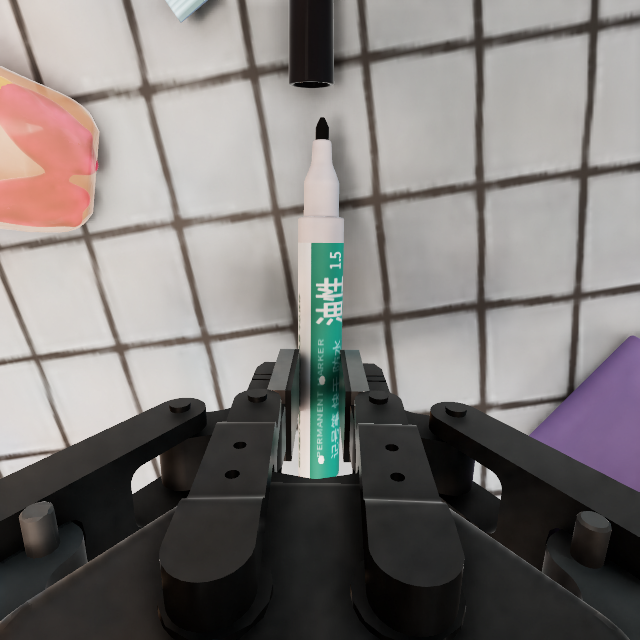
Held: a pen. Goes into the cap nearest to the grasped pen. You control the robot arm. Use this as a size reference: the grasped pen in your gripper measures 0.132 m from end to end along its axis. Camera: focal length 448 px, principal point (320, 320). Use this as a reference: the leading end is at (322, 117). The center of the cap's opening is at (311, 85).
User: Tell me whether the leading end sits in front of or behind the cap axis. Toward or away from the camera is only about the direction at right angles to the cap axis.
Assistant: In front
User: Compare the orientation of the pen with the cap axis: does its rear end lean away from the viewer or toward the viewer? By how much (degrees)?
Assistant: 10 deg toward
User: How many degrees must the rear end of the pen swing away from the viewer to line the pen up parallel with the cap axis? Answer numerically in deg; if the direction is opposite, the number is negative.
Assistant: 10
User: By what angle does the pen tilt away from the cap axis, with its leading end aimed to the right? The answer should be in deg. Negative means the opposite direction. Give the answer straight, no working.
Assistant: 1
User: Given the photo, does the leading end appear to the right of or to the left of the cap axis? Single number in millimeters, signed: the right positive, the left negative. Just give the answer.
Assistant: 3.5
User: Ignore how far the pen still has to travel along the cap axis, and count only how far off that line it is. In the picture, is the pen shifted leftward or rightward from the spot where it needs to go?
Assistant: It's shifted rightward.
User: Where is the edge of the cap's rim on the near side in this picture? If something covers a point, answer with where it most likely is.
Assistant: (311, 82)
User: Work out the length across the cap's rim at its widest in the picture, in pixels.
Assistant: 35
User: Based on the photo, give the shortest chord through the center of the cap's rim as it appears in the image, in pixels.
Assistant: 5
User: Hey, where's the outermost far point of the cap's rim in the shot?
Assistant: (311, 87)
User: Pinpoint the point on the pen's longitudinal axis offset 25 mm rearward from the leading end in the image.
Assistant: (321, 198)
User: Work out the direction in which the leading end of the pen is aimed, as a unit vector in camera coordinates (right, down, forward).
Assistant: [0.01, -0.99, -0.17]
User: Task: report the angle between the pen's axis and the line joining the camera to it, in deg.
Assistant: 76
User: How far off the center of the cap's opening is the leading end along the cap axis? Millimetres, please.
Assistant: 10.7 mm
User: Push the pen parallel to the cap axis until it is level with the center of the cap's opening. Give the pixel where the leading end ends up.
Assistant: (322, 80)
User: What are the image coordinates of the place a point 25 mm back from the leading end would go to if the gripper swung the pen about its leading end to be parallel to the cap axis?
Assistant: (322, 198)
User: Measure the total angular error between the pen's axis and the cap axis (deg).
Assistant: 10
